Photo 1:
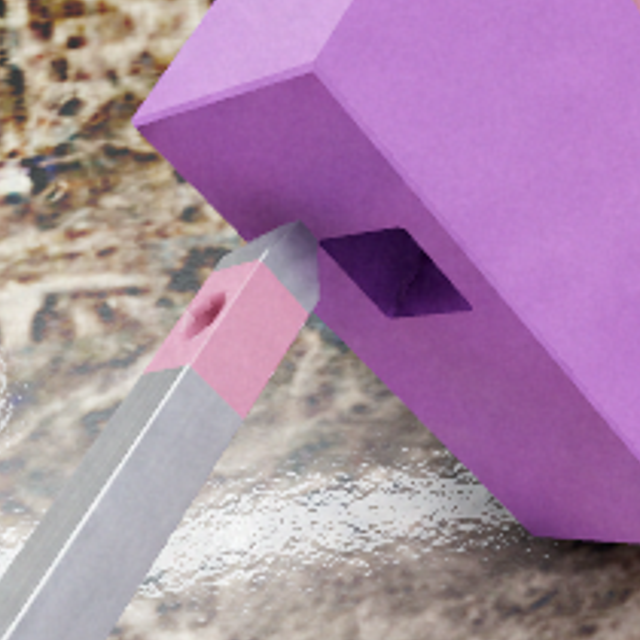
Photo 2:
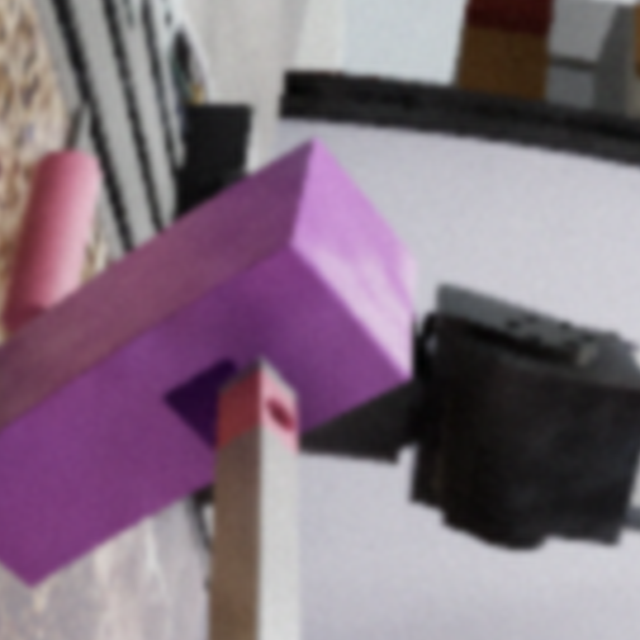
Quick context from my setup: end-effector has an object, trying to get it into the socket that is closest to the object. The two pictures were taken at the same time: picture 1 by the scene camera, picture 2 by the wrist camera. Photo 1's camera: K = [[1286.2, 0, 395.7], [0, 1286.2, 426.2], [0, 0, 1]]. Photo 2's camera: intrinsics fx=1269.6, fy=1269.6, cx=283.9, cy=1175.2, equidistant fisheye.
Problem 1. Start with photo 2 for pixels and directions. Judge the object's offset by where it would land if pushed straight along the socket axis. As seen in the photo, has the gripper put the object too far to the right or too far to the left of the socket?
It has put it too far to the right.

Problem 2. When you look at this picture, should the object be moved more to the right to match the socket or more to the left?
left

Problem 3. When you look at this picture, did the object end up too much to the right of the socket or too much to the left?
right

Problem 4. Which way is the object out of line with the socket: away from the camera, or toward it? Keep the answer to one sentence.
It is out of line toward the camera.

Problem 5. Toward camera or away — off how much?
9 mm toward the camera.

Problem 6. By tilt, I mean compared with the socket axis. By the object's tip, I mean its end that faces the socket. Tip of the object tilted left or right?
Left
